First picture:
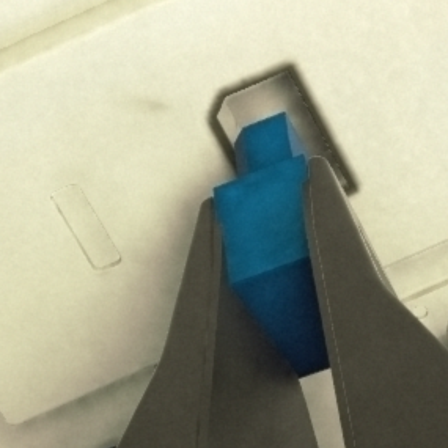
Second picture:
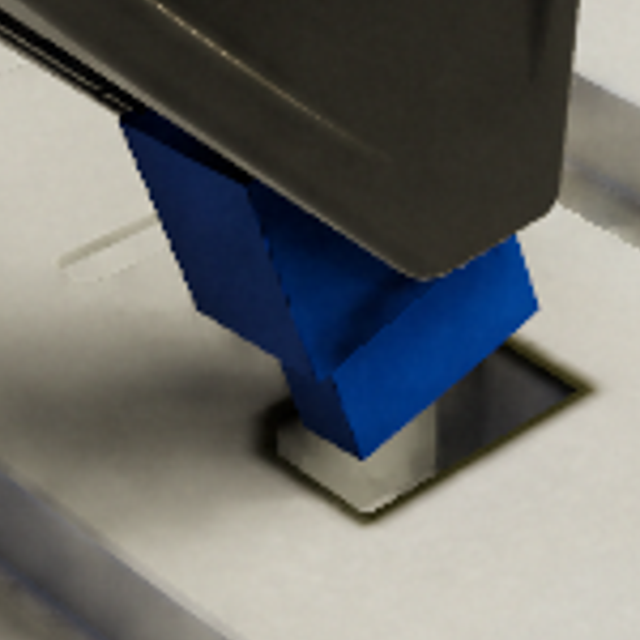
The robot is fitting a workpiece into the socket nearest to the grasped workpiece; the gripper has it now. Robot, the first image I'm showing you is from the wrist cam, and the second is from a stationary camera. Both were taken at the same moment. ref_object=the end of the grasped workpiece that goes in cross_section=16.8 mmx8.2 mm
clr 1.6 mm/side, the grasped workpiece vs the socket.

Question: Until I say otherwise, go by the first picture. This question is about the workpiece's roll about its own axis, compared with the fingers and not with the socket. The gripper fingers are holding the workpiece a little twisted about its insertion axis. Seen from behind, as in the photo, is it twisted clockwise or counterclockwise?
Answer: Clockwise
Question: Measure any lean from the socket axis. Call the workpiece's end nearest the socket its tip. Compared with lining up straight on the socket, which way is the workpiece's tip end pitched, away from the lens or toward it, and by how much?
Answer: Toward the lens, 16°
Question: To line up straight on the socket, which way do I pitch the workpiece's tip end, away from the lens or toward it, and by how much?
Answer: Away from the lens, 16°
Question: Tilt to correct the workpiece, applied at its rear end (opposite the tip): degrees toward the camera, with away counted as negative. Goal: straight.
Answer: 16°
